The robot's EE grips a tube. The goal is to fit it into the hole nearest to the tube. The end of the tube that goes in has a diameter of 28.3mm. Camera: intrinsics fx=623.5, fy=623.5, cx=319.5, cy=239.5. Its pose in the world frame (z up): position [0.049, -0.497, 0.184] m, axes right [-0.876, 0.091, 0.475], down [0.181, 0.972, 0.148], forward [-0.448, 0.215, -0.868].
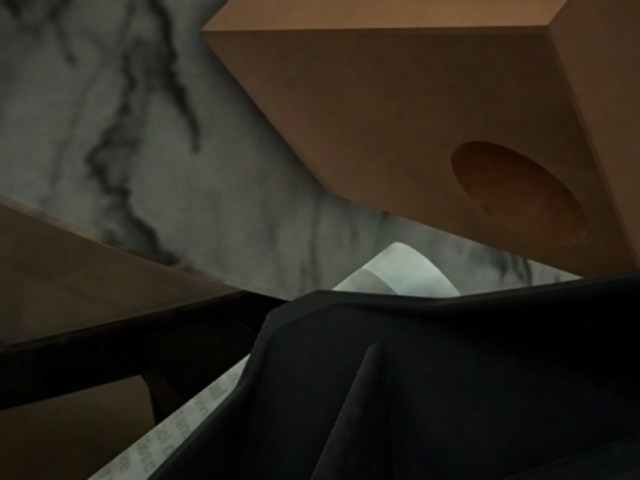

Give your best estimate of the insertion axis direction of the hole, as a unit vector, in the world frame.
[-0.78, -0.63, 0.00]
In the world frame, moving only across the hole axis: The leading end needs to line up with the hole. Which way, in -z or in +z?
+z
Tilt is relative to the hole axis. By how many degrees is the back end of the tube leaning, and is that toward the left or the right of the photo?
13°, toward the left.
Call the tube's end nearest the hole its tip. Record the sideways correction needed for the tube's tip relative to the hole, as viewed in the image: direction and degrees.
Left, 13°
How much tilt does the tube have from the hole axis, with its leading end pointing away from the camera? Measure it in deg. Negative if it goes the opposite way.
2
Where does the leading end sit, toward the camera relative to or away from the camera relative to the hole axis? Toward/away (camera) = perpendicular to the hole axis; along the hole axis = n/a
Away
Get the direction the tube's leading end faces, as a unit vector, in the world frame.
[-0.88, -0.46, 0.12]
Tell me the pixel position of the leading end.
(435, 297)
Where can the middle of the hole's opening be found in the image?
(515, 195)
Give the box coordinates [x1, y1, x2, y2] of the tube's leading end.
[390, 242, 484, 351]
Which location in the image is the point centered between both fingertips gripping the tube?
(332, 353)
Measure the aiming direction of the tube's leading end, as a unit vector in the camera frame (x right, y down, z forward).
[0.79, -0.59, 0.20]
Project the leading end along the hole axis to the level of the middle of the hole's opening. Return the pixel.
(504, 206)
